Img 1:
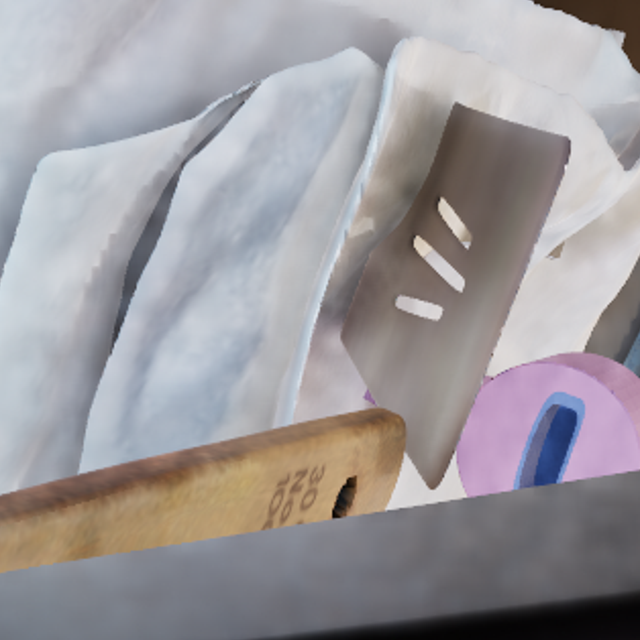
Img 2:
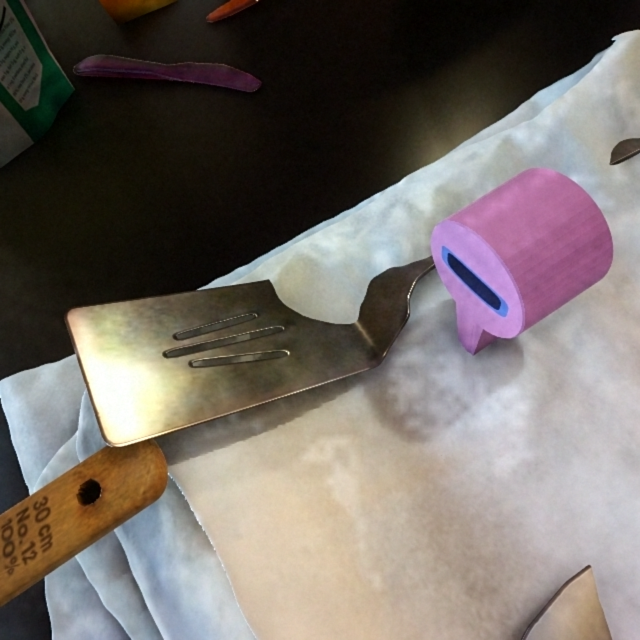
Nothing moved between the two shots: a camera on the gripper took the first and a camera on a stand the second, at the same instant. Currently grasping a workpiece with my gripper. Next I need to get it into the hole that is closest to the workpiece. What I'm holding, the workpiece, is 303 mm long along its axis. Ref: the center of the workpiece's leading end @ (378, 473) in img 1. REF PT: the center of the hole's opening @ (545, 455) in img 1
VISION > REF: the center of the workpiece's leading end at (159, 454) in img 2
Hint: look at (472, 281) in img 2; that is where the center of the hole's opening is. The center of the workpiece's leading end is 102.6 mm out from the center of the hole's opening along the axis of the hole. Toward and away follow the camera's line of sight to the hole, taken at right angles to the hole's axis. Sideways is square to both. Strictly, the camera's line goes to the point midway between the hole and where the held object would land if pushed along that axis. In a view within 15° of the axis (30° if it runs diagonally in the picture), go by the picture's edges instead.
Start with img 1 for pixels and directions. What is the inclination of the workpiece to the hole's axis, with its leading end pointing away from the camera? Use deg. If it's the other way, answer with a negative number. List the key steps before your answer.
If it were straight, the workpiece would be seen about 22° from end-on
It's seen about 23° from end-on
Its back end leans 23 - 22 = 1° away from the camera, so its leading end points toward the camera
So: -1
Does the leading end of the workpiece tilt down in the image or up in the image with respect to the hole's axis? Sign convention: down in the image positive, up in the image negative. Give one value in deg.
+1
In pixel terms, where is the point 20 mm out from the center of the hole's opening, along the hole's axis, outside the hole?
(521, 468)
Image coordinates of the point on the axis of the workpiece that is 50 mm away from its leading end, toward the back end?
(226, 525)
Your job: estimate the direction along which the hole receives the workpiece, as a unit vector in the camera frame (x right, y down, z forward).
[0.42, 0.00, 0.91]
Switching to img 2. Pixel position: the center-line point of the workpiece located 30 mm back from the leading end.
(65, 516)
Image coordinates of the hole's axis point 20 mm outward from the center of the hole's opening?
(417, 317)
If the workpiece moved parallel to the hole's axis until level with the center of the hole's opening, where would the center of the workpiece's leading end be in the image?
(450, 269)
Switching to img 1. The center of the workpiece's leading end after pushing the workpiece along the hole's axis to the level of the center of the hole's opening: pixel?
(544, 406)
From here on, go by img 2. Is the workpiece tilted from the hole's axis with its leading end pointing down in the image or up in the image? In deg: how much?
up, 1 degree
